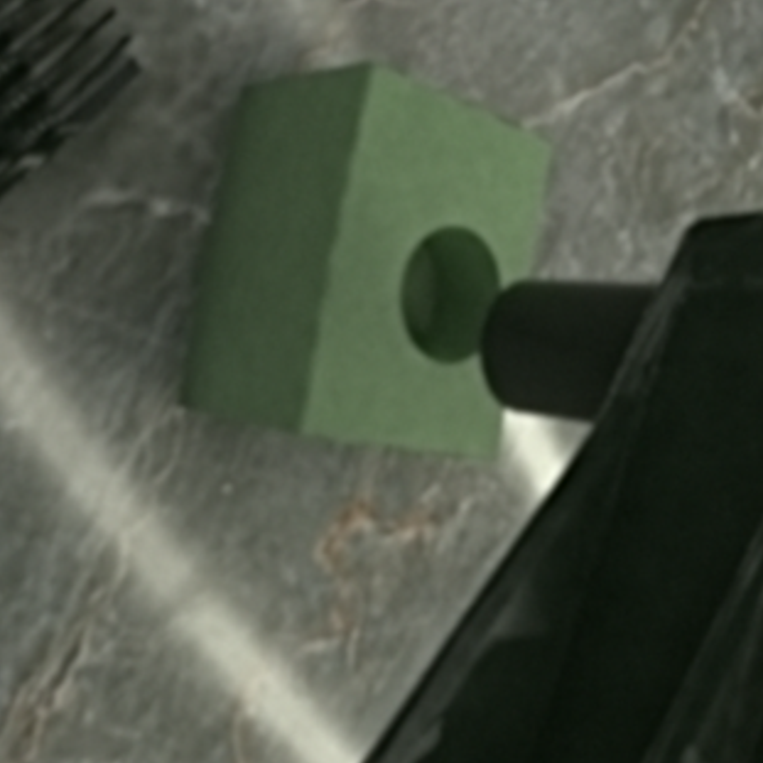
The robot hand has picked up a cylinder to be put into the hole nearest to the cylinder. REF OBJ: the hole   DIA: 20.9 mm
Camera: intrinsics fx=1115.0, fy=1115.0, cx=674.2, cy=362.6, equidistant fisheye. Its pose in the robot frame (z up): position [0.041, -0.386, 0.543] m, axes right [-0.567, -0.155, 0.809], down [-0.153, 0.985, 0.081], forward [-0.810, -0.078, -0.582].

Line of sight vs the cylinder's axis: 47.8°
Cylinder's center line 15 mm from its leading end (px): (612, 353)
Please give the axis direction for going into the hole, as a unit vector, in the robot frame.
[0.00, 0.00, -1.00]
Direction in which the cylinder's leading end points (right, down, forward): [-0.82, -0.07, 0.56]
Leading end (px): (522, 346)
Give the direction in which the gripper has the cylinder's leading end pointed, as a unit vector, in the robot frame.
[0.02, 0.01, -1.00]
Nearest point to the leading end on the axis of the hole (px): (556, 301)
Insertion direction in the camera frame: [-0.81, -0.08, 0.58]
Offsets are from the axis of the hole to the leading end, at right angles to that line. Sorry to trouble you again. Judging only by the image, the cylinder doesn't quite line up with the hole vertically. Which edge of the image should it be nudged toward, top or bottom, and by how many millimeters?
Top, 6.4 mm
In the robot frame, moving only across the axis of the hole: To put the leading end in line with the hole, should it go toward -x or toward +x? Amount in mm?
-x, 5.1 mm
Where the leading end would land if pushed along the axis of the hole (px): (419, 335)
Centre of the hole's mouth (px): (452, 295)
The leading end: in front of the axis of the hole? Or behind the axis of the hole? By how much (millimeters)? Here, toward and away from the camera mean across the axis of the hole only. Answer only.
In front, 6.0 mm
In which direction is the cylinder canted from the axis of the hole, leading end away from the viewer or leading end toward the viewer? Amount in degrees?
Toward, 1.2°
